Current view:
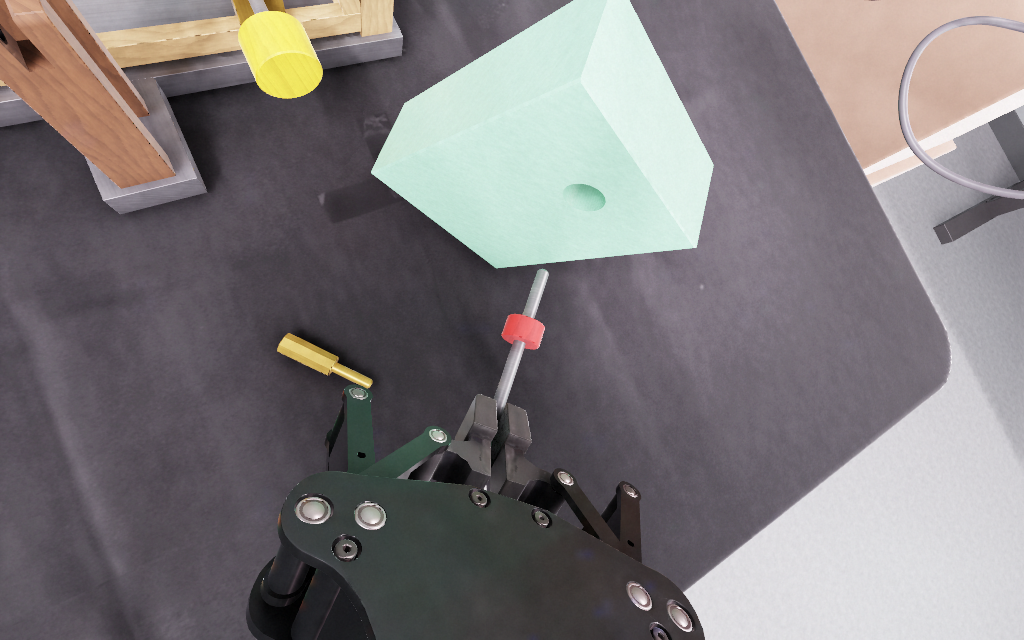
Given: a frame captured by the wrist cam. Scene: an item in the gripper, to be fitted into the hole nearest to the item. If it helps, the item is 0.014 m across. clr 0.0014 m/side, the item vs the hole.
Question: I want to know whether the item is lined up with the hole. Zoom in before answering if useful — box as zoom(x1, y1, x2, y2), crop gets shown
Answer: zoom(400, 130, 710, 440)
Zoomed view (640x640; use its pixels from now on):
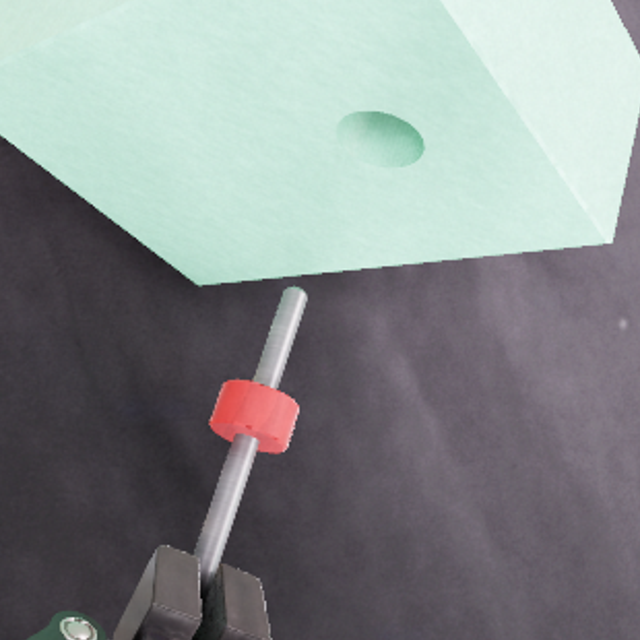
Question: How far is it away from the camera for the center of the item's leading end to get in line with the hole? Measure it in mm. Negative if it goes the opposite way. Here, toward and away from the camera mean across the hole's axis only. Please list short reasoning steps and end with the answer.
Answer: Leading end at (297, 290), hole at (379, 140)
Gap along the axis ≈ 31.8 mm
Pushed straight in, it lands at (343, 144)
Its miss has a component of 14.3 px farther from the camera
Scale that way ≈ 3.11 px/mm
Offset = 14.3 / 3.11 = 4.6 mm
Answer: -4.6
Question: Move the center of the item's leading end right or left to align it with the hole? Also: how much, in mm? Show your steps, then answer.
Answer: Leading end at (297, 290), hole at (379, 140)
Gap along the axis ≈ 31.8 mm
Pushed straight in, it lands at (343, 144)
Its miss has a component of 32.6 px left
Scale that way ≈ 5.32 px/mm
Offset = 32.6 / 5.32 = 6.1 mm
Answer: Right, 6.1 mm
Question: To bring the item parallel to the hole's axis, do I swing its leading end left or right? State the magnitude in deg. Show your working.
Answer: Leading end at (297, 290)
50 mm back along its center line: (207, 555)
If it were straight, that would be at (211, 556)
The difference has a component of 4.3 px left
At about 6.07 px/mm, that's 4.3 / 6.07 = 0.7 mm
Its back end leans asin(0.7 / 50) = 1° that way, so its leading end points right
Answer: Left, 1°
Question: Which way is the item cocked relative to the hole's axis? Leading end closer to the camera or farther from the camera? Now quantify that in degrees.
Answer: Closer, 1°
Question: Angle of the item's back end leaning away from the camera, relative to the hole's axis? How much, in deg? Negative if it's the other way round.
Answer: 1
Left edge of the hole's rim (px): (335, 127)
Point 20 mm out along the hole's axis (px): (351, 232)
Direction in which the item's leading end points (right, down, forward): [0.32, -0.91, 0.28]
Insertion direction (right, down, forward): [0.30, -0.91, 0.29]
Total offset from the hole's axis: 7.7 mm
